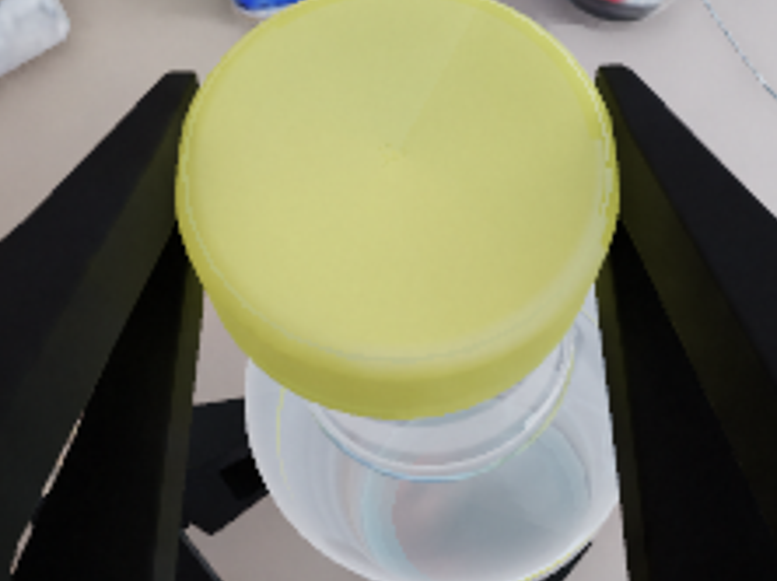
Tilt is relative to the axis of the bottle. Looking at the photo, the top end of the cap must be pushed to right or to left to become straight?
left

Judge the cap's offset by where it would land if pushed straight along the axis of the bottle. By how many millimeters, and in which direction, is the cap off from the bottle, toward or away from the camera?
2.6 mm toward the camera

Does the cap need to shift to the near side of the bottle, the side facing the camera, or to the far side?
far
